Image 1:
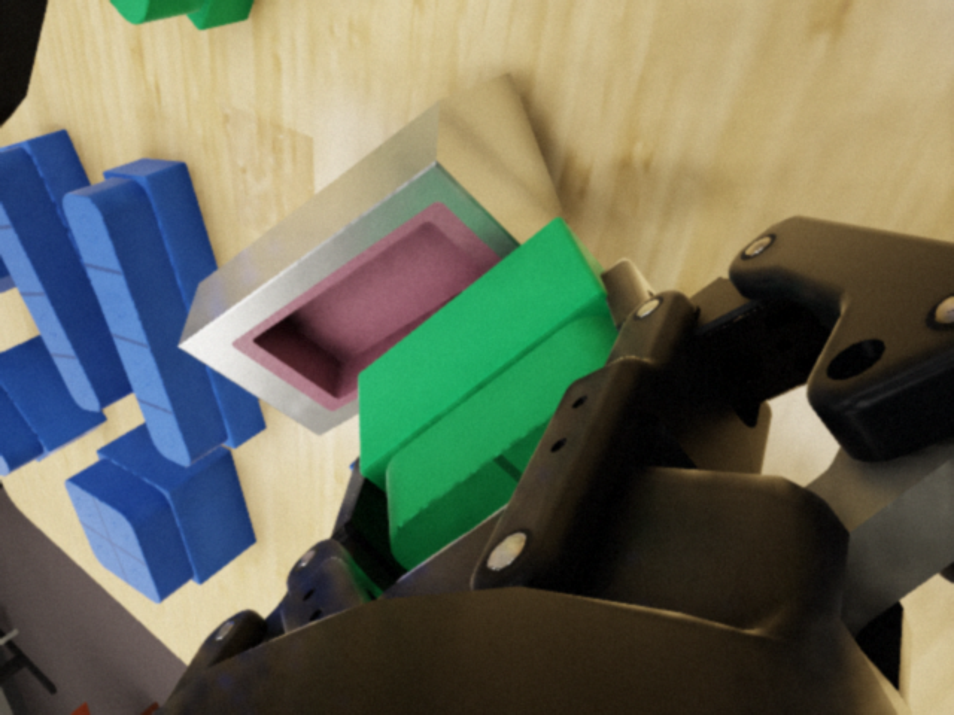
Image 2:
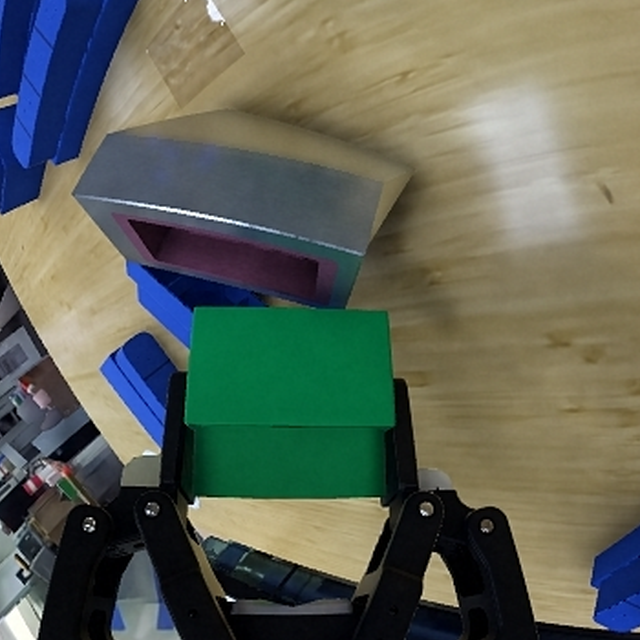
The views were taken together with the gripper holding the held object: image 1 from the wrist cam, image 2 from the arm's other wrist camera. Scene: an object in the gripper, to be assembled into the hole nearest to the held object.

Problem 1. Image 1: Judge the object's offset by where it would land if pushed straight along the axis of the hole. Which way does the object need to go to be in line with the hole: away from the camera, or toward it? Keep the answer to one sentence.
It needs to go away from the camera.

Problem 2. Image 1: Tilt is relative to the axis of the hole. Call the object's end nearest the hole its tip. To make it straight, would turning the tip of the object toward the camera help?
Yes

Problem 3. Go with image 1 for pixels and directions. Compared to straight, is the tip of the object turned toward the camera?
No

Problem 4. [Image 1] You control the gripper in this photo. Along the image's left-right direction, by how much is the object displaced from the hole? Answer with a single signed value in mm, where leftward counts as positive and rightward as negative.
-29.3 mm

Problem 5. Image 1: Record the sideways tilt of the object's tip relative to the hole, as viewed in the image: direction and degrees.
Left, 6°

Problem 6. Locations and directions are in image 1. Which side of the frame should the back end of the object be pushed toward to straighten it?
Left

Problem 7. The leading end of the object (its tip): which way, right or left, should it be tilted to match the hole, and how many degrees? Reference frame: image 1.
Right, 6°
